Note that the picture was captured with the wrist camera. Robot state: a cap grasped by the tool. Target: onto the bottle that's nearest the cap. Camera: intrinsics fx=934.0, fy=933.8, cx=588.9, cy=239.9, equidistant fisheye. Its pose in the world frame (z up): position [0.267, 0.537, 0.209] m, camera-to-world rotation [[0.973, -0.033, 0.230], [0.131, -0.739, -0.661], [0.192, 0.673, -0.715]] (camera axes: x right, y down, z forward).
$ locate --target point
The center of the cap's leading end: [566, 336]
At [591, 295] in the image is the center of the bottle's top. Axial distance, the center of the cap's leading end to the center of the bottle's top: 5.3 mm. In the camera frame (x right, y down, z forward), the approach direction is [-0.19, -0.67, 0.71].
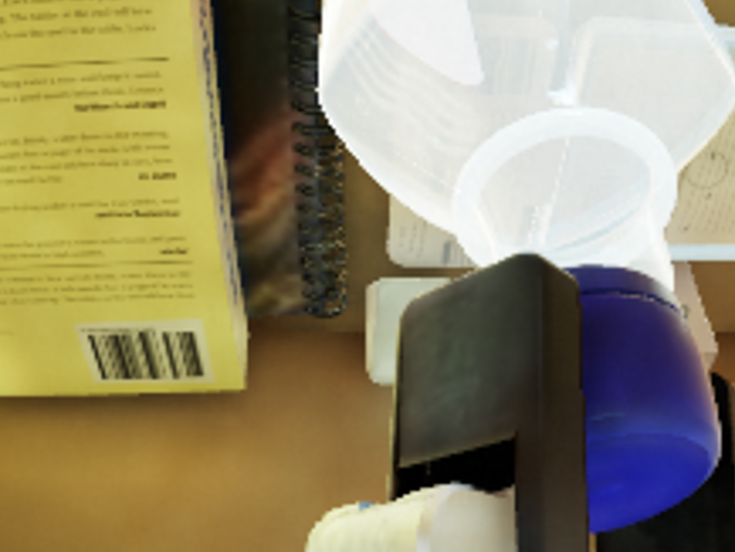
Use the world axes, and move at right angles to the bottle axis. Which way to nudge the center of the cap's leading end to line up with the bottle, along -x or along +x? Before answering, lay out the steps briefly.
Move right ≈ 4.4 mm, along [0.96, 0.29, 0.00]
Move to the far side ≈ -0.7 mm, along [0.29, -0.96, 0.00]
x: 4.4 × 0.96 + -0.7 × 0.29 = 4.0 mm
So: +x

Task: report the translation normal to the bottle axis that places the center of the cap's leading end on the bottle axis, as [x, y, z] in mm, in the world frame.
[4.1, 1.9, 0.0]

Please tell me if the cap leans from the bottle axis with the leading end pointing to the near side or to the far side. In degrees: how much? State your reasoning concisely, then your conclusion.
Leading end at [566, 336]
20 mm back along its center line: [601, 473]
If it were straight, that would be at [597, 465]
The difference has a component of 9.7 px to the far side
At about 4.52 px/mm, that's 9.7 / 4.52 = 2.1 mm
Its tail end leans asin(2.1 / 20) = 6° that way, so its leading end points to the near side
So: Near side, 6°

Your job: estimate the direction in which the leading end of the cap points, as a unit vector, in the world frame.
[-0.04, 0.10, -0.99]

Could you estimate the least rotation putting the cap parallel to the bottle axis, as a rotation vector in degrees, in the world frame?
[-6, -2, 0]
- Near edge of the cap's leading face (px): [546, 266]
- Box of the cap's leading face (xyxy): [449, 259, 680, 400]
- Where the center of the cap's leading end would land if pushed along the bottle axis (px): [559, 306]
